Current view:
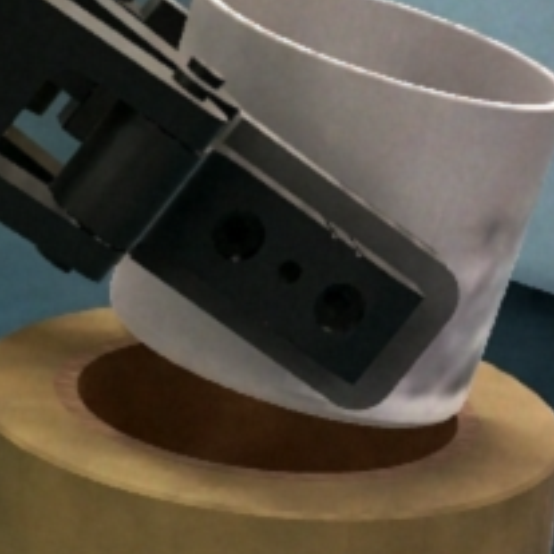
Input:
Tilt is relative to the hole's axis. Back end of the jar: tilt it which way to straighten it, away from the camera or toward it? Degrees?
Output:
Toward the camera, 4°
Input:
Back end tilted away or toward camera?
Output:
away
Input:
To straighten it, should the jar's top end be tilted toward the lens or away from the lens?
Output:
Toward the lens, 4 degrees.
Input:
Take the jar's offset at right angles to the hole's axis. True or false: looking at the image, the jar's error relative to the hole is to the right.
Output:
True
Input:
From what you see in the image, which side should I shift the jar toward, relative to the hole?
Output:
The left
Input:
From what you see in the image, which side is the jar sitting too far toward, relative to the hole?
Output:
The right
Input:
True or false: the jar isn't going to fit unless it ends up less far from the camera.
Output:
False
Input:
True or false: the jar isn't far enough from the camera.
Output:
True
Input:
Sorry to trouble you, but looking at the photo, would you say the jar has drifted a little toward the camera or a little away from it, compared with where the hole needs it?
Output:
toward
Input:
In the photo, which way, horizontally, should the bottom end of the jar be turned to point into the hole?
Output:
Right
